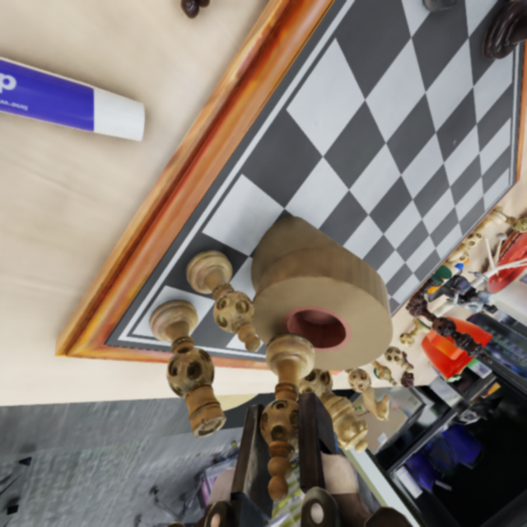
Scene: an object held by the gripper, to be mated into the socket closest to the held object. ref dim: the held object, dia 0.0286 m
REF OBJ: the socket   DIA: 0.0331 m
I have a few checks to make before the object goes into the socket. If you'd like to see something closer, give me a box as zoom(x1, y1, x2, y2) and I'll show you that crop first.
zoom(140, 227, 440, 527)
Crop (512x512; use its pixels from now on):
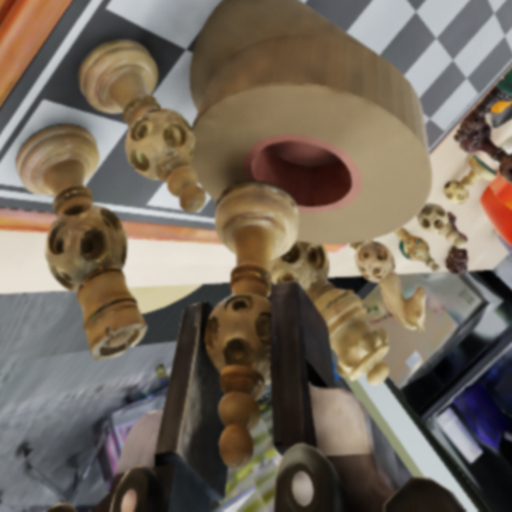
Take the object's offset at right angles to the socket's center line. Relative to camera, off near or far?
Far
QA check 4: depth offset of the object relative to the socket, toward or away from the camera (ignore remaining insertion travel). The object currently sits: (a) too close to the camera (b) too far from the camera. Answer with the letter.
b
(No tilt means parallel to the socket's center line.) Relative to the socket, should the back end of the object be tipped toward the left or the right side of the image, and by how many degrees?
Toward the left side, 6 degrees
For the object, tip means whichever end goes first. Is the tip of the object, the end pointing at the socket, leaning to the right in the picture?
No
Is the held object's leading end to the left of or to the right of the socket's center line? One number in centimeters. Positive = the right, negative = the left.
-1.21
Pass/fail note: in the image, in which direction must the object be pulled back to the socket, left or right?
Right
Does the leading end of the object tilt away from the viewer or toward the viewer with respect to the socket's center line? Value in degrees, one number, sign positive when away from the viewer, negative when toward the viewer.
8
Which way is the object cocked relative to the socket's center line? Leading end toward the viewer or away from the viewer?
Away
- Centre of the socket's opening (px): x=300, y=175
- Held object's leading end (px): x=257, y=210
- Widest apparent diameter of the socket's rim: 102 px
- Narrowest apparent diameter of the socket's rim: 63 px
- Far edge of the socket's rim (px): x=293, y=204
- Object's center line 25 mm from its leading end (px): x=251, y=276
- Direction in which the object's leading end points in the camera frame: [0.16, -0.50, 0.85]
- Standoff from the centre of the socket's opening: 0.93 cm
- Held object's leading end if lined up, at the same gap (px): x=297, y=198
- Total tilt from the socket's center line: 10°
